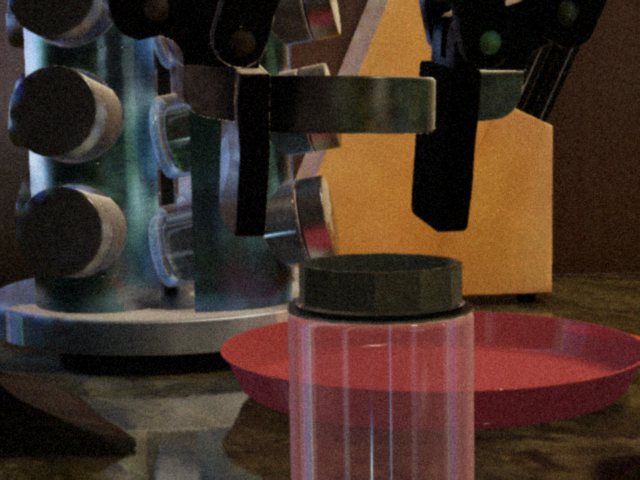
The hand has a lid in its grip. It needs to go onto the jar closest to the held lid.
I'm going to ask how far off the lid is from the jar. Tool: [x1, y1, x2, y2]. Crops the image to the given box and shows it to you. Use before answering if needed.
[150, 20, 500, 370]
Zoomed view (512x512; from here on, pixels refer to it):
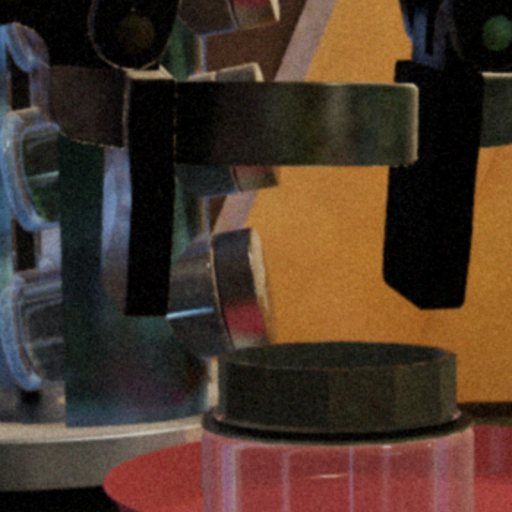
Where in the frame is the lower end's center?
[280, 164]
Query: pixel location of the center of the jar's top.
[335, 354]
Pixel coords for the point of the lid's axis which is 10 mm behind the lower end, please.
[280, 100]
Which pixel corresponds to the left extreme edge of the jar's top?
[217, 355]
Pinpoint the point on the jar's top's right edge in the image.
[454, 352]
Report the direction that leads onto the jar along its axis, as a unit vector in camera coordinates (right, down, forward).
[0.02, 0.99, 0.10]
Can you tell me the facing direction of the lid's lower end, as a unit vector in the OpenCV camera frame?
[0.00, 0.99, 0.10]
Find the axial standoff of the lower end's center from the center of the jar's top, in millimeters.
30.0 mm
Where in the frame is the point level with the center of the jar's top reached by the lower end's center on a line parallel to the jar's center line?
[283, 350]
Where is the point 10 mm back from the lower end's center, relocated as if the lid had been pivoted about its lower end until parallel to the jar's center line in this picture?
[279, 100]
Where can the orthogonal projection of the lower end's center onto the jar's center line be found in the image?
[333, 163]
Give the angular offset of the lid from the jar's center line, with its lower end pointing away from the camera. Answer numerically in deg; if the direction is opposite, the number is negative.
0
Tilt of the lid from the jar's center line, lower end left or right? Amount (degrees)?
Left, 1°
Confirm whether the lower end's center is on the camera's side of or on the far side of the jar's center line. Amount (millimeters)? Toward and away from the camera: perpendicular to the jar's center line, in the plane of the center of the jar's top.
Far side, 6.2 mm
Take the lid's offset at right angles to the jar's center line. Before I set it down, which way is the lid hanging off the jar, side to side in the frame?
Left
